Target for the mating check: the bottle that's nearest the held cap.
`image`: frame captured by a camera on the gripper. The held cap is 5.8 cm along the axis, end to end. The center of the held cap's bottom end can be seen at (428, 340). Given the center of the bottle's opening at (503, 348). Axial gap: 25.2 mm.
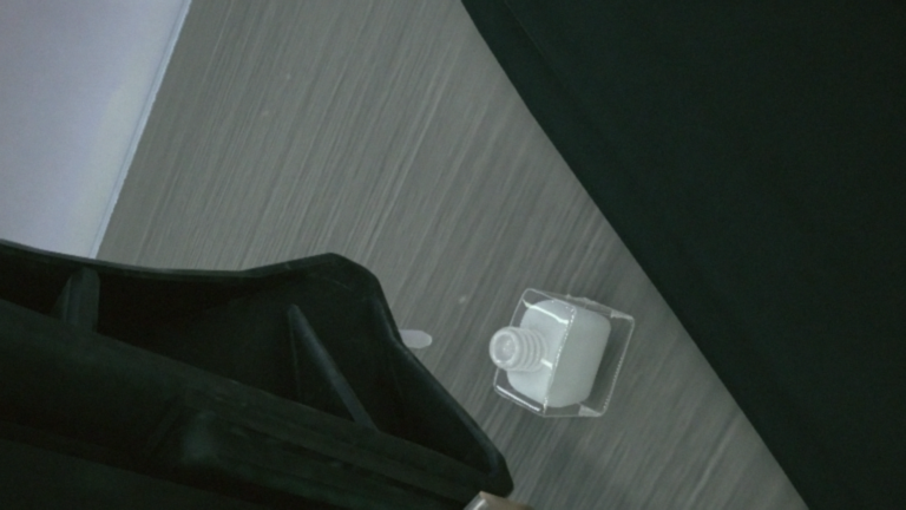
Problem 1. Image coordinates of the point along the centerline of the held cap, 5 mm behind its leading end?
(415, 338)
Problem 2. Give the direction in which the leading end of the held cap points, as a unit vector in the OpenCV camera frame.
[0.64, 0.14, 0.76]
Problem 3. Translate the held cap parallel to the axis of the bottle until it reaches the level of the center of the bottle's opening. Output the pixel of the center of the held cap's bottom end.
(494, 346)
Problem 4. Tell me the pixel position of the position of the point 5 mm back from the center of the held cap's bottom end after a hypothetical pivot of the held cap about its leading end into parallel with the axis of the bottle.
(414, 338)
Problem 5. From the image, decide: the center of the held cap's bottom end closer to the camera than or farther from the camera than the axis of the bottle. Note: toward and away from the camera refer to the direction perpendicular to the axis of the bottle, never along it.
Farther
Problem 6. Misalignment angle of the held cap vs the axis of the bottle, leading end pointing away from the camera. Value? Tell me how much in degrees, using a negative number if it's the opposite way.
3.5
